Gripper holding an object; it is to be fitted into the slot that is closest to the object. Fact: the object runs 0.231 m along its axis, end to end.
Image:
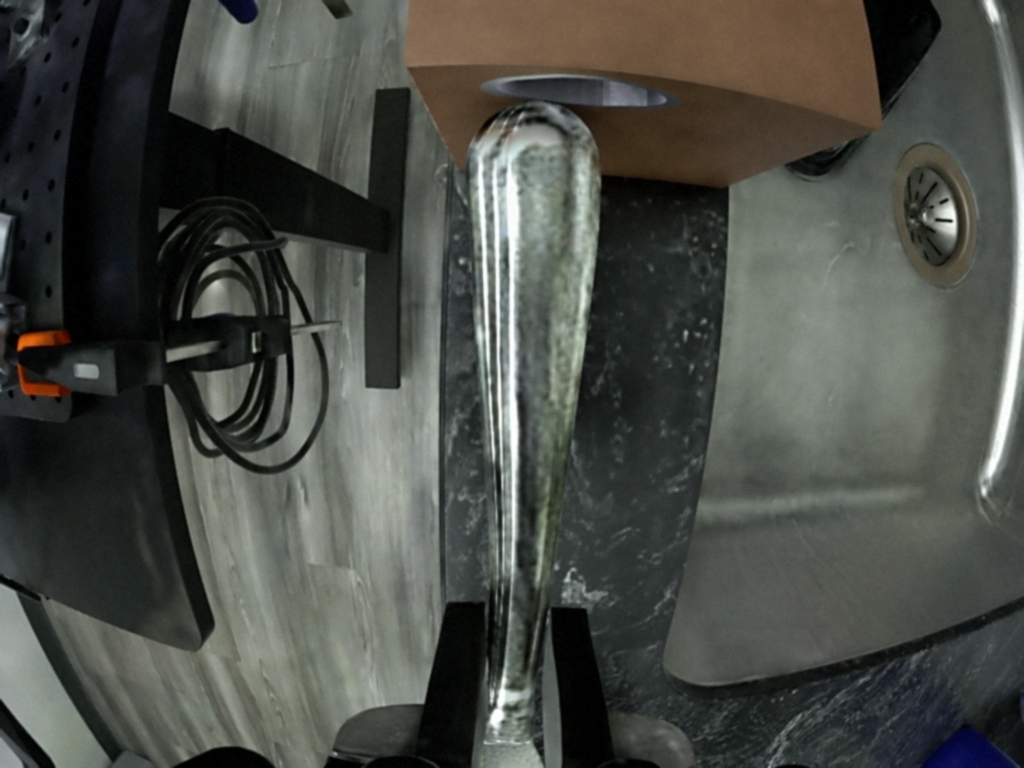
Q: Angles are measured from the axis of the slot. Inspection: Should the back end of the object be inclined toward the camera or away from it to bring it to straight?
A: The back end should be inclined 5° away from the camera.
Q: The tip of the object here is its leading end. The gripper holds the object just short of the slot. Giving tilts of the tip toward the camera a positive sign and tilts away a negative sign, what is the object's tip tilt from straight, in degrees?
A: -5°
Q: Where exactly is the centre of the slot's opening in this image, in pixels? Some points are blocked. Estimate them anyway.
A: [583, 92]
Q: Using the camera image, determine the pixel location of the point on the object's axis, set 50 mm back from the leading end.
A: [527, 397]
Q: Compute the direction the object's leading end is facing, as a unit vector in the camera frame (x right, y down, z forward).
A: [0.04, -0.99, -0.12]
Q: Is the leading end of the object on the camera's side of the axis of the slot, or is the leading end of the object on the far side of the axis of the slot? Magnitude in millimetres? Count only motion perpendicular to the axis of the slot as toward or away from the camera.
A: Far side, 4.1 mm
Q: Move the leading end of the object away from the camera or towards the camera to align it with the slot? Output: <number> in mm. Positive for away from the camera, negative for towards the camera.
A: -4.1
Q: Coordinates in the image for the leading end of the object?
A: [537, 103]
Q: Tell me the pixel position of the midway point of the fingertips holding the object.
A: [511, 644]
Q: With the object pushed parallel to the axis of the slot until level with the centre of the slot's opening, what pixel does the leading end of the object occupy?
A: [537, 99]
